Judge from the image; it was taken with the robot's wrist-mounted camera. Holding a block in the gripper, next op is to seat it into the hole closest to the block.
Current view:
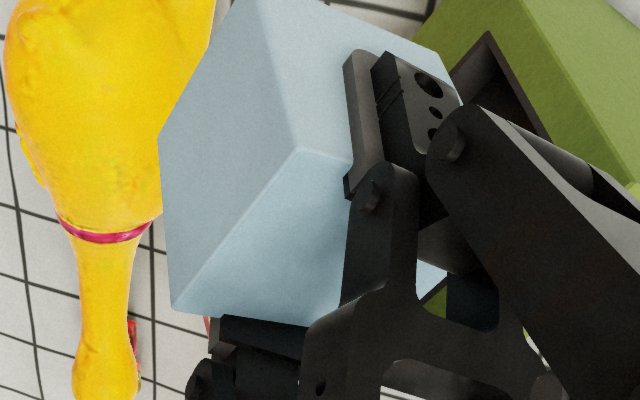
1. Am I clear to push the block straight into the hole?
No. Move the block 10.9 mm up in the image and 20.0 mm farther from the camera. Then slide it straight in.
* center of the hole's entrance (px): (455, 166)
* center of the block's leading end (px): (406, 196)
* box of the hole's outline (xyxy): [377, 38, 560, 297]
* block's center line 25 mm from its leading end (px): (317, 171)
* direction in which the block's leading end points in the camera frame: [0.82, 0.21, 0.53]
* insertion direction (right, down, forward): [0.82, 0.23, 0.52]
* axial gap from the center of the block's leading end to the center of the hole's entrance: 27.8 mm
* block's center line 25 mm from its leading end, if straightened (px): (317, 169)
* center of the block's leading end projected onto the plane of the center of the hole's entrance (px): (491, 222)
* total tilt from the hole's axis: 1.1°
